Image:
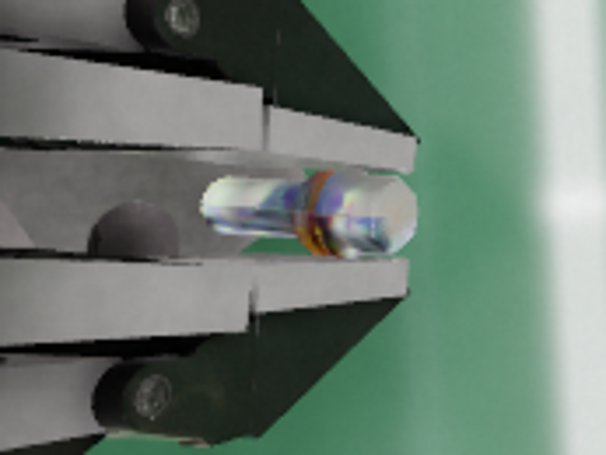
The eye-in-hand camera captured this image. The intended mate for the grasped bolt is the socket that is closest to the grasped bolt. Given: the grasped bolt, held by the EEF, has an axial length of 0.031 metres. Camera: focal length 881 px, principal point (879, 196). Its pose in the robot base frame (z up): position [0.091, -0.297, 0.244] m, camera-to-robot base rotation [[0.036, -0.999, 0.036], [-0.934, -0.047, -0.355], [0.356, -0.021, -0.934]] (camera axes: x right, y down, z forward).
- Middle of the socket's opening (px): (135, 246)
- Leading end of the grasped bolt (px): (221, 205)
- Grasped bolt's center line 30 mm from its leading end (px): (392, 215)
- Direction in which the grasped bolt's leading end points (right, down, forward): [-1.00, -0.06, 0.07]
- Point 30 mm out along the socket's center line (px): (278, 256)
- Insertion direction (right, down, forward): [-0.97, -0.04, 0.22]
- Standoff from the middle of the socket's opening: 17.6 mm
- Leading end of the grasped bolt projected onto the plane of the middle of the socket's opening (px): (139, 200)
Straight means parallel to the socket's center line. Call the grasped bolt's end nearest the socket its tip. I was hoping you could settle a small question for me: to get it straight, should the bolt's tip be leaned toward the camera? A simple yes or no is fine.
No
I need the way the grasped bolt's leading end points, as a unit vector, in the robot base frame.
[0.02, 0.91, -0.41]
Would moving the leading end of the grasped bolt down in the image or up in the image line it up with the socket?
Down
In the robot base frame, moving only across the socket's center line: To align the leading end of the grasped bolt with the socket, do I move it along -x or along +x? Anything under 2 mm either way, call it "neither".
-x
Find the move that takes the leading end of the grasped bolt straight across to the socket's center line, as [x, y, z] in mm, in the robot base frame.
[-8.0, 0.1, -0.1]
